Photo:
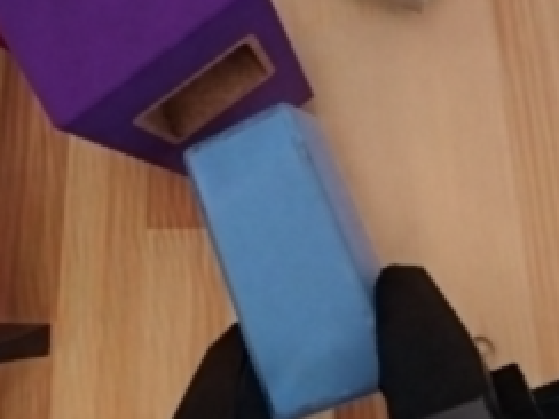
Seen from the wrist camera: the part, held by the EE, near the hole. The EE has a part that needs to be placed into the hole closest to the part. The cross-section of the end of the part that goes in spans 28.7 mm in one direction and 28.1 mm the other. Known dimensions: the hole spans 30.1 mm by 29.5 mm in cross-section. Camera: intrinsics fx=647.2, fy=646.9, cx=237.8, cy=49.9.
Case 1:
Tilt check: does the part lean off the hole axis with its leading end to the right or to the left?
Right
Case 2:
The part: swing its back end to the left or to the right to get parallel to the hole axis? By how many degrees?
Right, 13.4°
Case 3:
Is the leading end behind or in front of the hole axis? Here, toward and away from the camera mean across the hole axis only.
Behind
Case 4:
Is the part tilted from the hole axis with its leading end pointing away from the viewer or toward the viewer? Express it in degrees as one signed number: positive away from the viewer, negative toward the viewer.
0.0
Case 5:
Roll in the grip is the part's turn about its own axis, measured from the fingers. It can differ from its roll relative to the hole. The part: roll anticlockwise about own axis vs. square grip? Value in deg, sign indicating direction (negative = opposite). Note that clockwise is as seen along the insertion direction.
+1.3
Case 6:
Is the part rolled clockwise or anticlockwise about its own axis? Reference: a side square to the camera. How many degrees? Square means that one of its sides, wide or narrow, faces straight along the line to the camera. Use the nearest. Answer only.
Anticlockwise, 16.9°
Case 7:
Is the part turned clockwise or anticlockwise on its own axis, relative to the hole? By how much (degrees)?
Anticlockwise, 10.2°
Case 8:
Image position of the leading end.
(251,131)
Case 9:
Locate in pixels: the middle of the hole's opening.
(210,94)
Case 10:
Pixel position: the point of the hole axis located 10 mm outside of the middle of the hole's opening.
(232,126)
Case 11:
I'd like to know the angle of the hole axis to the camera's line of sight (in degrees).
70.8°
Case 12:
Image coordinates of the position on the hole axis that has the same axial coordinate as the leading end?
(239,135)
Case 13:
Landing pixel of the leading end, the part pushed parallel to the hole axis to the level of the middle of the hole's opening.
(223,91)
